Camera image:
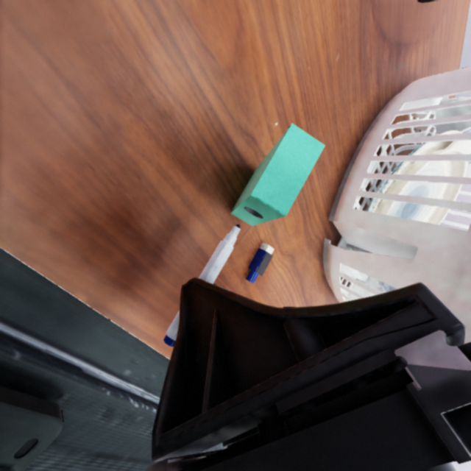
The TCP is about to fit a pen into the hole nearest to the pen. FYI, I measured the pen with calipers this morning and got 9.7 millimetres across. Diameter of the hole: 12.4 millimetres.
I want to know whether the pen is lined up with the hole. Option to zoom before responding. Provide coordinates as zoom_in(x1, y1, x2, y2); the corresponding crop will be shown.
zoom_in(190, 170, 290, 270)
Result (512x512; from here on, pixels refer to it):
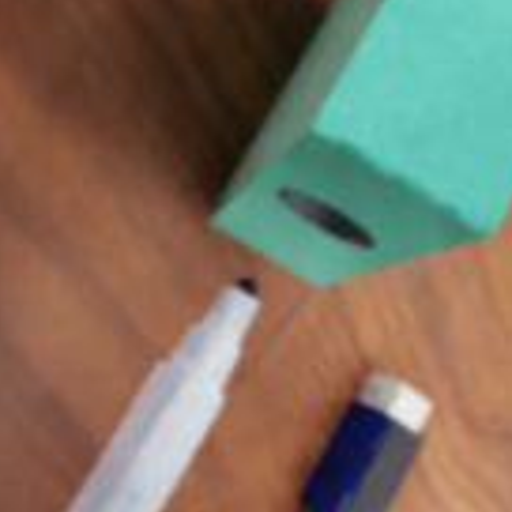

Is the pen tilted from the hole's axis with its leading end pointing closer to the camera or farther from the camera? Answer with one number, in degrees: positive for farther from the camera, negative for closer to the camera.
4

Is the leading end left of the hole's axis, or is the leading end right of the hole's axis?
left

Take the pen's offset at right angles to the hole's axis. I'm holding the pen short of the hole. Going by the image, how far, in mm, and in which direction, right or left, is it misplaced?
4.5 mm, left

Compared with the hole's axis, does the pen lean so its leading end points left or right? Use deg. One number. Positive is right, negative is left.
1
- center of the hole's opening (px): (326, 219)
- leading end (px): (251, 279)
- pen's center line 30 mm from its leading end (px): (131, 482)
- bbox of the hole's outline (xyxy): [283, 192, 370, 244]
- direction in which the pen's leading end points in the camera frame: [0.50, -0.85, 0.16]
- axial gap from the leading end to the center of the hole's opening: 10.8 mm
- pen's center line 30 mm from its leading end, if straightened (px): (134, 483)
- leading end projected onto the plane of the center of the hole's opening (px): (292, 208)
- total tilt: 4°
